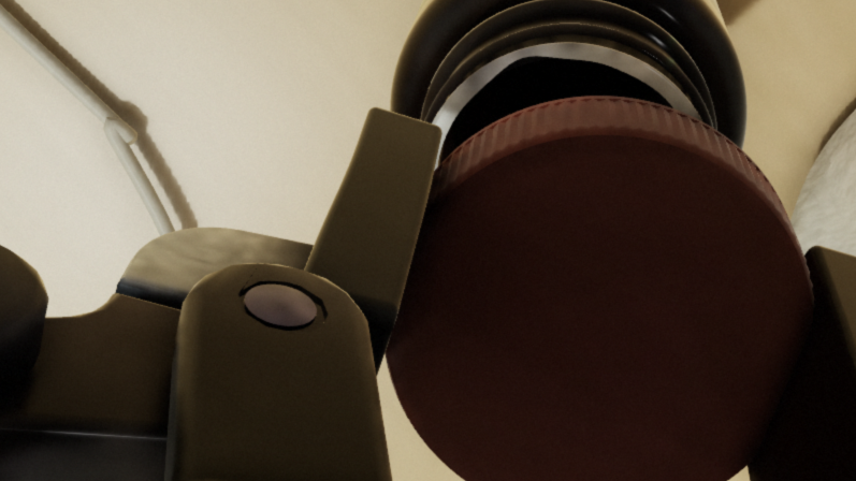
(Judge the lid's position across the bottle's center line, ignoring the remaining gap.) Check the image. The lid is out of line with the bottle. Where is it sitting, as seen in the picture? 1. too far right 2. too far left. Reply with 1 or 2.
1
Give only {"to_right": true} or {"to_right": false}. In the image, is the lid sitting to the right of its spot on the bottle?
{"to_right": true}
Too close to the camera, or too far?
Too far.
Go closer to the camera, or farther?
Closer.
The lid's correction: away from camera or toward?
Toward the camera.
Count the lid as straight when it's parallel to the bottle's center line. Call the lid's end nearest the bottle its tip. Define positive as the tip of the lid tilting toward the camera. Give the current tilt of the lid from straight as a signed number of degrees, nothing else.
-3
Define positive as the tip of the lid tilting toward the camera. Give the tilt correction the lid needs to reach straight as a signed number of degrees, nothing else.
3
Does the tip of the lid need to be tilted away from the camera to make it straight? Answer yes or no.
no
